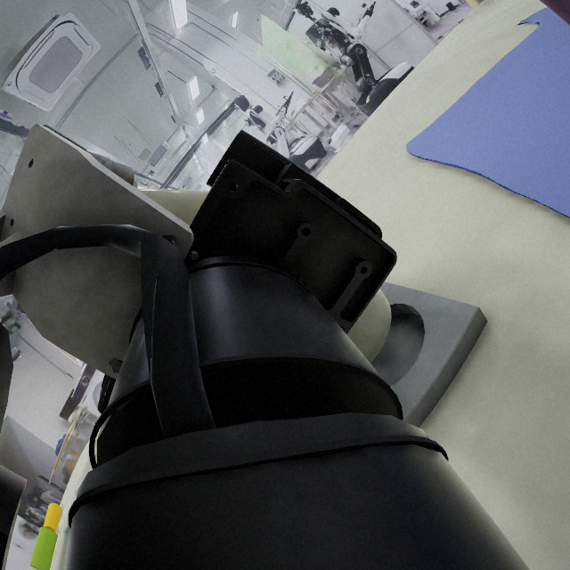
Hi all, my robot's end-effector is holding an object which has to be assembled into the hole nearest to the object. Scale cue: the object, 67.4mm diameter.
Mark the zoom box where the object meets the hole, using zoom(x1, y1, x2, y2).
zoom(310, 240, 500, 430)
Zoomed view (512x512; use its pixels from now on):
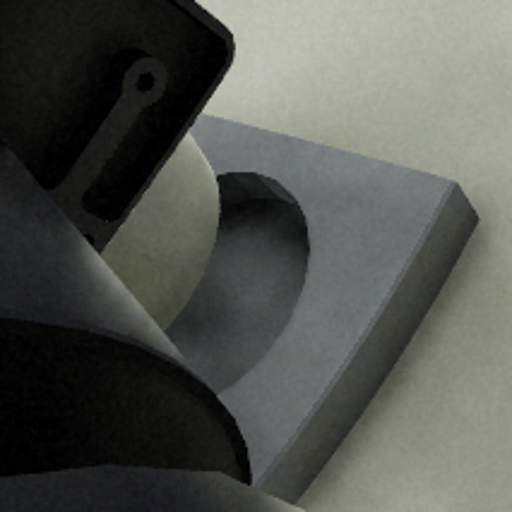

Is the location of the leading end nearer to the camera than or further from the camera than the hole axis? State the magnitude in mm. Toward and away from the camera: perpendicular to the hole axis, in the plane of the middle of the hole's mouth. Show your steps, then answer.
Leading end at x=138, y=253, hole at x=190, y=285
Gap along the axis ≈ 9.9 mm
Pushed straight in, it lands at x=161, y=271
Its miss has a component of 32.5 px further from the camera
Scale that way ≈ 2.44 px/mm
Offset = 32.5 / 2.44 = 13.3 mm
=> 13.3 mm further

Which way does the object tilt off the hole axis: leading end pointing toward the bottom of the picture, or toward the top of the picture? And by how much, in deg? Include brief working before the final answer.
Leading end at x=138, y=253
10 mm back along its center line: x=109, y=238
If it were straight, that would be at x=114, y=234
The difference has a component of 6.0 px toward the bottom of the picture
At about 3.93 px/mm, that's 6.0 / 3.93 = 1.5 mm
Its rear end leans asin(1.5 / 10) = 9° that way, so its leading end points toward the top of the picture
=> 9° up

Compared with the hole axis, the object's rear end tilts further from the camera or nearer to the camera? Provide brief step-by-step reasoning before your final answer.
If it were straight, the object would be seen about 53° from end-on
It's seen about 59° from end-on
Its rear end leans 59 - 53 = 6° further from the camera, so its leading end points nearer to the camera
=> Further

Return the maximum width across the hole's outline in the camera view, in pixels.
274

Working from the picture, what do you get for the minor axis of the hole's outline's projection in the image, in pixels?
180
